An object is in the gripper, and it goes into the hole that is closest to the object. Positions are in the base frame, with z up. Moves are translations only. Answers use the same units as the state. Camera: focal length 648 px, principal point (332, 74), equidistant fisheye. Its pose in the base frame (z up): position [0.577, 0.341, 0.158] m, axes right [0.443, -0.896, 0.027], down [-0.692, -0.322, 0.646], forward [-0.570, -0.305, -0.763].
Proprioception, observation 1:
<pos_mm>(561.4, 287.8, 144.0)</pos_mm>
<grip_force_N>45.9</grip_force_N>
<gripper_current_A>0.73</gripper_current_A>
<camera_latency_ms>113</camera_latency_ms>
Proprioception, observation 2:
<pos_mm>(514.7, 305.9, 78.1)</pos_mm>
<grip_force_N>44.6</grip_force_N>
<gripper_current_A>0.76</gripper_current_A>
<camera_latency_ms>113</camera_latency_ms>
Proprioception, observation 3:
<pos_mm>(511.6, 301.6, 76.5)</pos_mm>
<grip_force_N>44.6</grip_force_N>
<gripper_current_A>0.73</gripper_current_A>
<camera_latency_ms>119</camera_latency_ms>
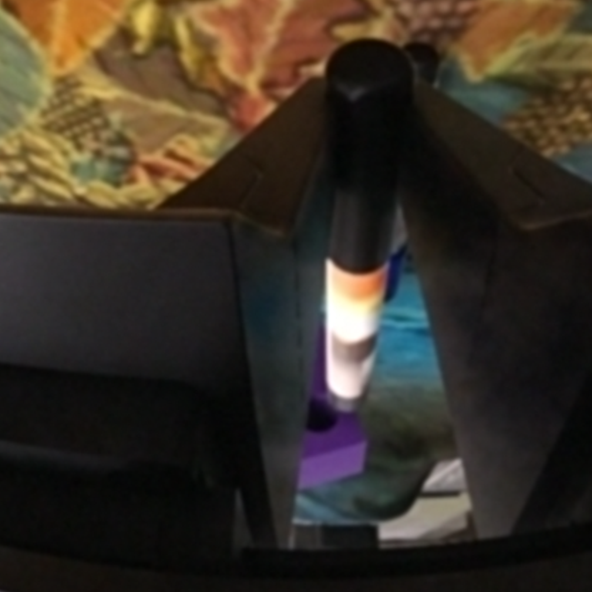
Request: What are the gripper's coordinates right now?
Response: (511.6, 301.6, 76.5)
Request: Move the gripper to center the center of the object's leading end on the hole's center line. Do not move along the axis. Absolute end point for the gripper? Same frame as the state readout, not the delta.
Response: (507.6, 309.7, 81.2)
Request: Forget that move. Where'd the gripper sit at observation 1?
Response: (561.4, 287.8, 144.0)
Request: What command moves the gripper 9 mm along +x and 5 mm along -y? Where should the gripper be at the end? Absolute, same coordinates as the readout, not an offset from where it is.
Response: (520.6, 296.6, 76.5)
